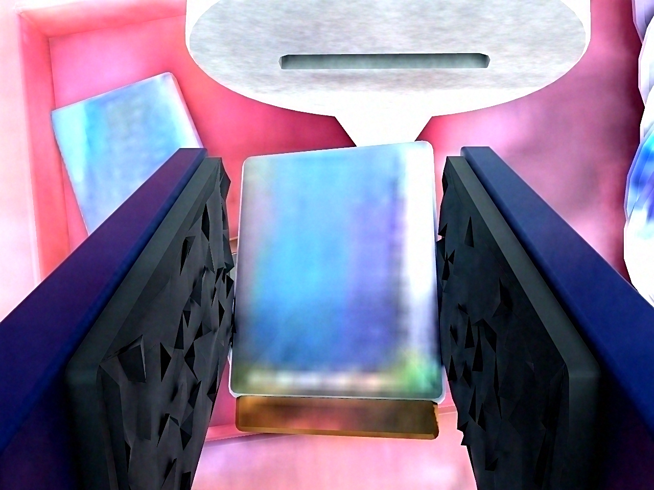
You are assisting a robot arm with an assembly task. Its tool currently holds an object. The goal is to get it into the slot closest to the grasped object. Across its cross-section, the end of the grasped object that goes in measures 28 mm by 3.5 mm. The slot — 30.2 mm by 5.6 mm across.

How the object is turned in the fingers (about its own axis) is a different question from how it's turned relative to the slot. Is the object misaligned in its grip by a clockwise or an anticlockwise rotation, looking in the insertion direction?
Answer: Anticlockwise

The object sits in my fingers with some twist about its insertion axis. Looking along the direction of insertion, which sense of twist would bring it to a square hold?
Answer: Clockwise

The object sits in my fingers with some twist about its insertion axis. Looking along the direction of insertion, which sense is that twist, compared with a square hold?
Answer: Counterclockwise

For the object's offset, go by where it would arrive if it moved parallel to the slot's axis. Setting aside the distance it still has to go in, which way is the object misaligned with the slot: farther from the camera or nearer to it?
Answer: Farther

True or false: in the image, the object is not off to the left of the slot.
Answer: False

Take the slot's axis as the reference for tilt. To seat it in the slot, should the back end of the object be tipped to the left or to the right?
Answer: left

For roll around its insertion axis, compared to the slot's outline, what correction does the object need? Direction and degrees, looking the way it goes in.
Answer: Clockwise 3°

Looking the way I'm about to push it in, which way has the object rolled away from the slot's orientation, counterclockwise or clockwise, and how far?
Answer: Counterclockwise, 3°.

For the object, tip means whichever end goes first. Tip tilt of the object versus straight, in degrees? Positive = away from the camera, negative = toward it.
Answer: +11°
